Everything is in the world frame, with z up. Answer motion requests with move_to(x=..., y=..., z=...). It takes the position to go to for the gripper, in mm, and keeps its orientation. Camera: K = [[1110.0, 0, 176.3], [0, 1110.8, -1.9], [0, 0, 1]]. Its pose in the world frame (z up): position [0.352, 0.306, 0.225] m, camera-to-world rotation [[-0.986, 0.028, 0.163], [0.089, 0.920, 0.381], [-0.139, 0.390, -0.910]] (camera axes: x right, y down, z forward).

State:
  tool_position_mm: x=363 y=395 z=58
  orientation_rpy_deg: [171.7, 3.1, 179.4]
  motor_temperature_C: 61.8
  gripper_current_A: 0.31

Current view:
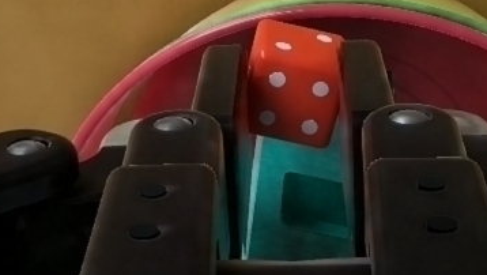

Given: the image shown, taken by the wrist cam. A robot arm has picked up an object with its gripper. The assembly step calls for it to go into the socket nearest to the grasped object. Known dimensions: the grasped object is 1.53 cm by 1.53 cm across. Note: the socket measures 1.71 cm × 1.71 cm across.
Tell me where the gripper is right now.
x=363 y=395 z=58
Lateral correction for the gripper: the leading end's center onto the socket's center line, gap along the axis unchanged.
move_to(x=352, y=398, z=56)
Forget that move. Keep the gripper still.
move_to(x=363, y=395, z=58)
